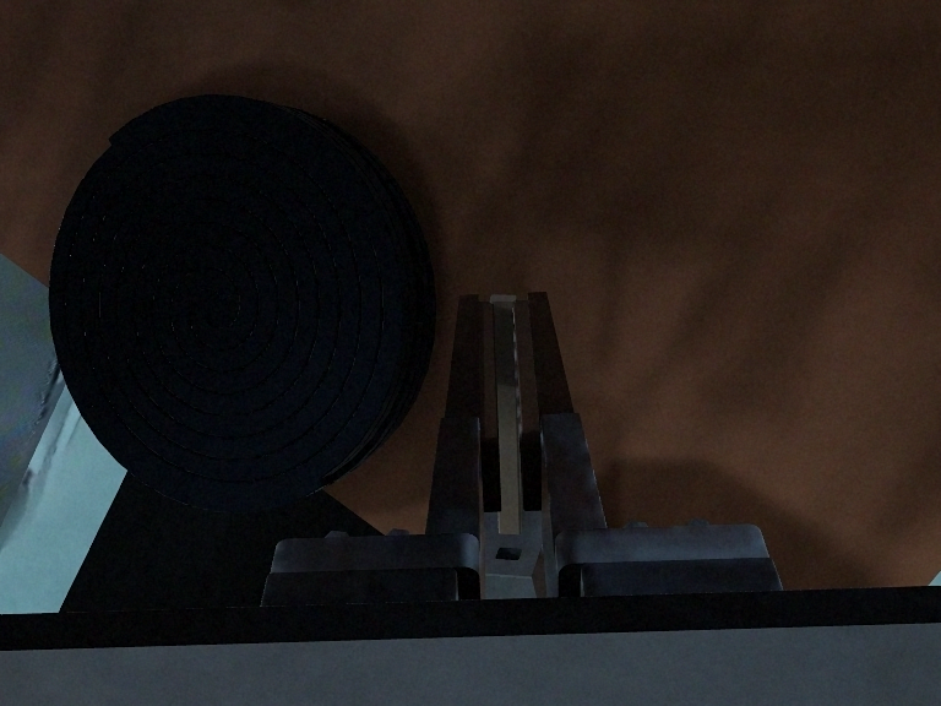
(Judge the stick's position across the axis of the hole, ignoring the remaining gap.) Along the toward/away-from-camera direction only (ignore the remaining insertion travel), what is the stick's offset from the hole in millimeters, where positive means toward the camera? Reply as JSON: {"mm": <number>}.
{"mm": 2.4}
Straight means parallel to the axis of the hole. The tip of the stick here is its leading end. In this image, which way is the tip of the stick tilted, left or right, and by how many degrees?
Left, 10 degrees
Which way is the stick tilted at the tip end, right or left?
Left
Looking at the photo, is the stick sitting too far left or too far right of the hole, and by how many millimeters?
Too far right, 1.7 mm
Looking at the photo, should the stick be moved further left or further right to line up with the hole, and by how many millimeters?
Further left, 1.7 mm
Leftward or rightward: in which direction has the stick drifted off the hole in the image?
Rightward
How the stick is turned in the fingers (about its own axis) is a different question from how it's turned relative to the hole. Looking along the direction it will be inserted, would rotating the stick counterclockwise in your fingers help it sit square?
Yes
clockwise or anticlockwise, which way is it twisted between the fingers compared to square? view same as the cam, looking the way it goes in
clockwise
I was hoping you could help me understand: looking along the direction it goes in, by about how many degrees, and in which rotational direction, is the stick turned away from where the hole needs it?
10° counterclockwise
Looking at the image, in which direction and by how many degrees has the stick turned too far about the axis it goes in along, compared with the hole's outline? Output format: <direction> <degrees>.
counterclockwise 10
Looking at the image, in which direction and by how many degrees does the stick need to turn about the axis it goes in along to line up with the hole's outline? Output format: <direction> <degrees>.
clockwise 10
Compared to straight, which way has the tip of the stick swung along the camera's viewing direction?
Toward the camera
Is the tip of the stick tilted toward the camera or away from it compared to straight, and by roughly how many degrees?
Toward the camera, 4°
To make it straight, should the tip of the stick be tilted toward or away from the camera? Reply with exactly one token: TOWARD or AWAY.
AWAY
